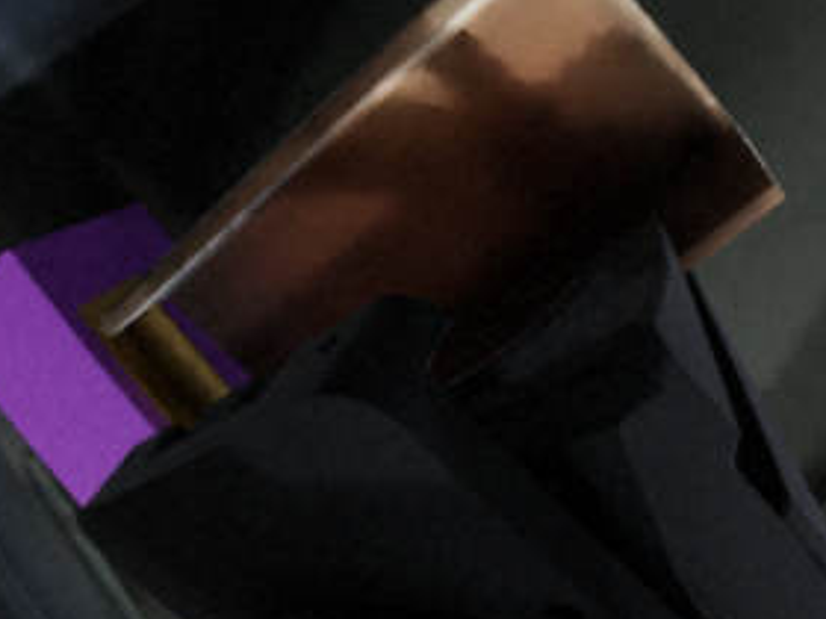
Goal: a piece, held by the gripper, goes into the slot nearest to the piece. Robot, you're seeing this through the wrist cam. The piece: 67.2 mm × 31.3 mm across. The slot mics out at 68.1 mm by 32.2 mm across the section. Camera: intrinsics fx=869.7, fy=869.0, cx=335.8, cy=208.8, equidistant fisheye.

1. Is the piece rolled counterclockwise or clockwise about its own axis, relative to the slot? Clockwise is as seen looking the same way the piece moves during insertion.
Counterclockwise
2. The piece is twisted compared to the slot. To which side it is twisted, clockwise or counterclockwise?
Counterclockwise
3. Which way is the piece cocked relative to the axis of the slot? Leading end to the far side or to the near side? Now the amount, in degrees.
12° to the far side
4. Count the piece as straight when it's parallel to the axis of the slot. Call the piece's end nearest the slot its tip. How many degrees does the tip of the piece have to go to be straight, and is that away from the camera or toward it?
12°, toward the camera
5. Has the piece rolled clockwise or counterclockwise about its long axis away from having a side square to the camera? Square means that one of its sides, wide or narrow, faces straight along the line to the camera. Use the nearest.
Counterclockwise
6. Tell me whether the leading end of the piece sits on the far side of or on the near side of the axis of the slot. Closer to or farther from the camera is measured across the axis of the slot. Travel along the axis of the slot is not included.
Near side
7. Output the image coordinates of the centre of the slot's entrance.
[206, 409]
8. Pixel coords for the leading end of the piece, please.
[226, 392]
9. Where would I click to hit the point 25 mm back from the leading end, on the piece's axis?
[295, 338]
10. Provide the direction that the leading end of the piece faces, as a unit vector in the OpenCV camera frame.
[-0.68, 0.59, 0.43]
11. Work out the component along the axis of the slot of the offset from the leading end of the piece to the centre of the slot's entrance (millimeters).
10.1
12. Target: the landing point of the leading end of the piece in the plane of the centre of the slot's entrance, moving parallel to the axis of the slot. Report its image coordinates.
[197, 414]
